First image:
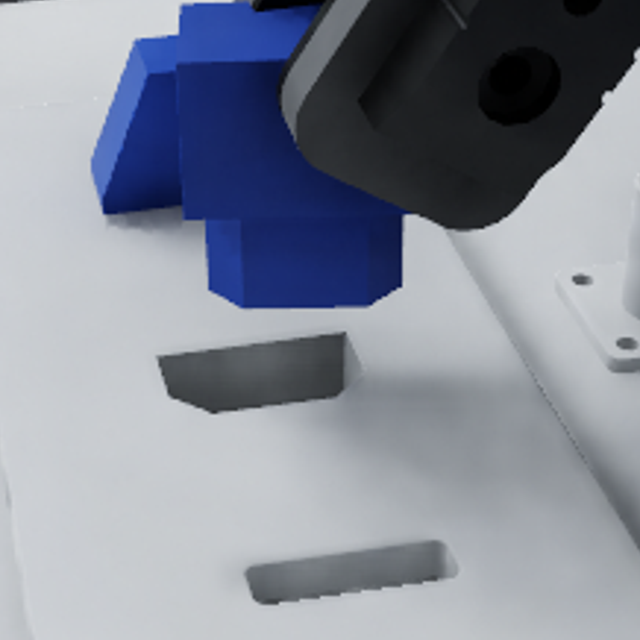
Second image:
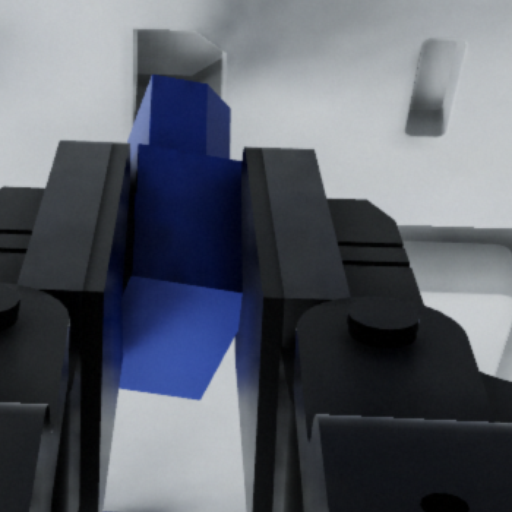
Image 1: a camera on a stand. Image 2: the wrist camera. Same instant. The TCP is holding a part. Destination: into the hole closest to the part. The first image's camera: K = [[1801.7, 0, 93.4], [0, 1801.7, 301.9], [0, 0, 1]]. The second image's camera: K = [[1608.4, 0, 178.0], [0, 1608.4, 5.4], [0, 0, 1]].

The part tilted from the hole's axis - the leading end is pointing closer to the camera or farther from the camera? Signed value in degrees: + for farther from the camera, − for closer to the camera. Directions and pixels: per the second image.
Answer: -0.8

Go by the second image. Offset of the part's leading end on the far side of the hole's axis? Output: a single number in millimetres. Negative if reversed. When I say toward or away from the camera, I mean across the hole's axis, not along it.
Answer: -4.0

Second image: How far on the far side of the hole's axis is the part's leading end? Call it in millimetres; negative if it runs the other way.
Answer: -4.0

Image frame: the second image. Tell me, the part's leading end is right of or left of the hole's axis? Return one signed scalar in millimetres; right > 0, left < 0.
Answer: -0.2
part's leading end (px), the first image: (304, 280)
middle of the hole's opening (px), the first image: (263, 373)
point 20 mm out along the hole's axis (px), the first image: (261, 189)
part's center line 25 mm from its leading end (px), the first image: (301, 32)
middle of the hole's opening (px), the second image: (178, 86)
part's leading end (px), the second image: (175, 132)
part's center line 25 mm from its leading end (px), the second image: (167, 338)
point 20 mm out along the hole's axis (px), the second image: (173, 233)
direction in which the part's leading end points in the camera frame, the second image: [0.03, -0.74, 0.67]
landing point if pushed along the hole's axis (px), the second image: (177, 63)
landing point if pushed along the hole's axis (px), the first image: (304, 366)
